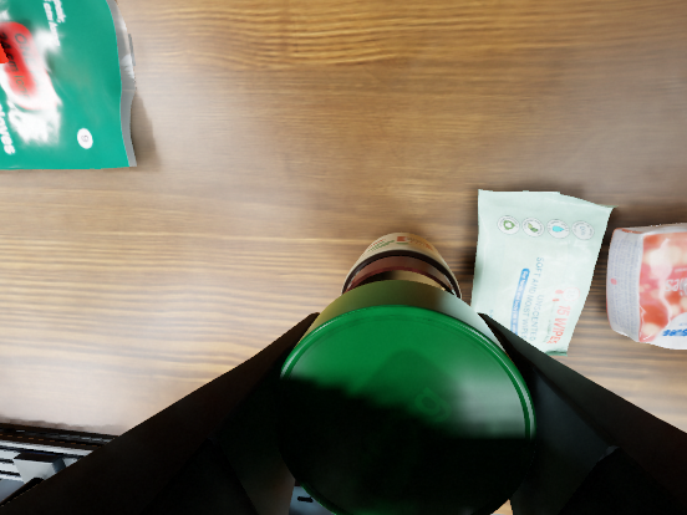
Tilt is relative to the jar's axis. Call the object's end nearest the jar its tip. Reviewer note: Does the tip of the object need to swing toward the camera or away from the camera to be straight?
The tip needs to swing 4° toward the camera.
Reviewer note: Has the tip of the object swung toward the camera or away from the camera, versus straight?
The tip has swung 4° away from the camera.
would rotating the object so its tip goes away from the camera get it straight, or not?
no
